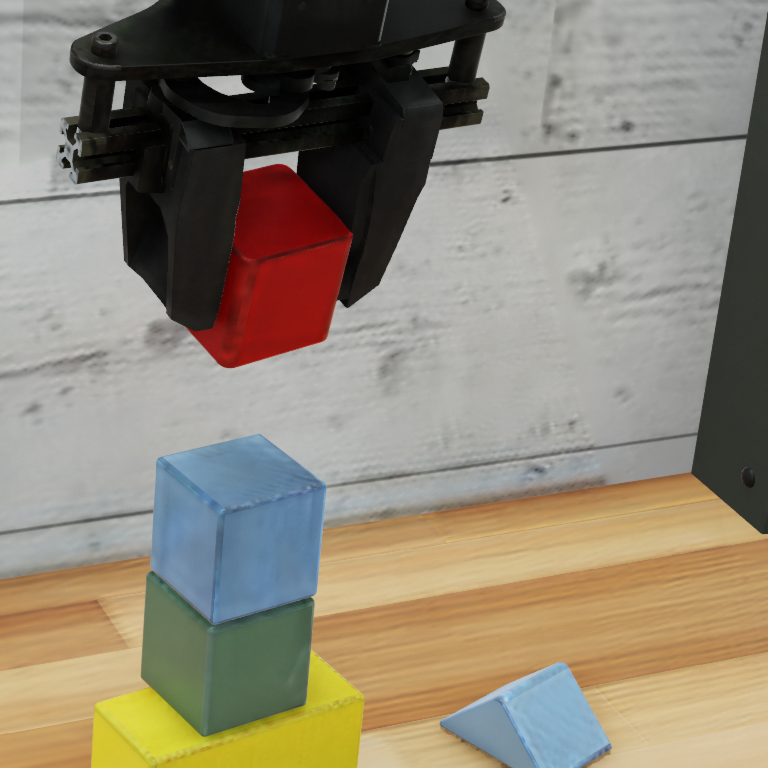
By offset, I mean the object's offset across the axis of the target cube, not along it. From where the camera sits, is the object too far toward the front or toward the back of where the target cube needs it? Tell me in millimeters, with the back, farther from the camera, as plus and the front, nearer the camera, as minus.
+4 mm
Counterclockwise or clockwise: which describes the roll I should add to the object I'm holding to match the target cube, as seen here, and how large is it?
Clockwise, 3°.
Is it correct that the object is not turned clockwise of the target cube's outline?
Yes
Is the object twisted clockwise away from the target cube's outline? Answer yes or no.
No
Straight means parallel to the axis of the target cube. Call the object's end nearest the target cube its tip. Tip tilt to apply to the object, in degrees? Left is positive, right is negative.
-7°
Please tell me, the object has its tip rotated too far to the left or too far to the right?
Too far to the left.
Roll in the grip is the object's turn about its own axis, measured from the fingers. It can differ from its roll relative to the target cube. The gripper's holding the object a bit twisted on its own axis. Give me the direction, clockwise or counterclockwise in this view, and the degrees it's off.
Counterclockwise, 6°
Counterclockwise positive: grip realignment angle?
-6°
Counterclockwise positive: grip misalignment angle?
+6°
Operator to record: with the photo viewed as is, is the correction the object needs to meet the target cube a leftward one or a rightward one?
Rightward
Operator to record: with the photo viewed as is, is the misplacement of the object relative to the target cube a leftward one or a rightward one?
Leftward
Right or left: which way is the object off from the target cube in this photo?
It's off to the left.
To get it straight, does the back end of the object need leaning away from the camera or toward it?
Away from the camera
